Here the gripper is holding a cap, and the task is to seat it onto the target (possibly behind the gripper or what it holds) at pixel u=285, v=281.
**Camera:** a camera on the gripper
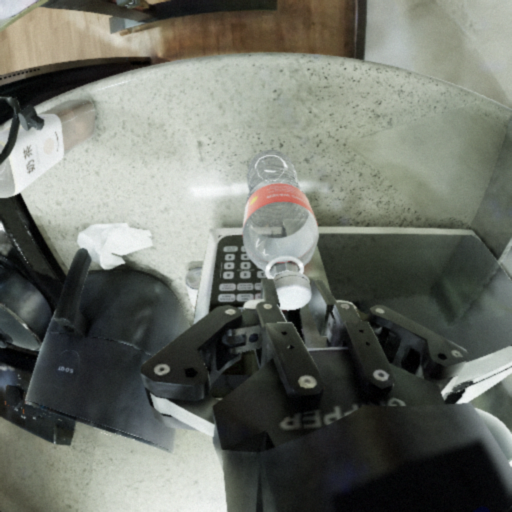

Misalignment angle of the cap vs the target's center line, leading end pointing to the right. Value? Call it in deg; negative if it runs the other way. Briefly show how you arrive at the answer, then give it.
Leading end at [289, 285]
10 mm back along its center line: [291, 296]
If it were straight, that would be at [291, 296]
The difference has a component of 0.0 px to the right
At about 1.52 px/mm, that's 0.0 / 1.52 = 0.0 mm
Its tail end leans asin(0.0 / 10) = 0° that way
Answer: 0
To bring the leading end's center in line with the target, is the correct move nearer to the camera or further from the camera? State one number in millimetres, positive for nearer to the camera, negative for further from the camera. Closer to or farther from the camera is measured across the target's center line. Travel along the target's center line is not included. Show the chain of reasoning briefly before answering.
Leading end at [289, 285], target at [285, 281]
Gap along the axis ≈ 6.6 mm
Pushed straight on, it lands at [288, 278]
Its miss has a component of 2.8 px nearer to the camera
Scale that way ≈ 0.95 px/mm
Offset = 2.8 / 0.95 = 2.9 mm
Answer: -2.9
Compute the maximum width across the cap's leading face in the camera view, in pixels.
41
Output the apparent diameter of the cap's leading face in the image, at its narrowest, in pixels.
27
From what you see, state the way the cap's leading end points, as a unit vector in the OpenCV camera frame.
[-0.02, -0.68, 0.73]
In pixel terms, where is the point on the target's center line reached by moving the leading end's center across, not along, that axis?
[286, 288]
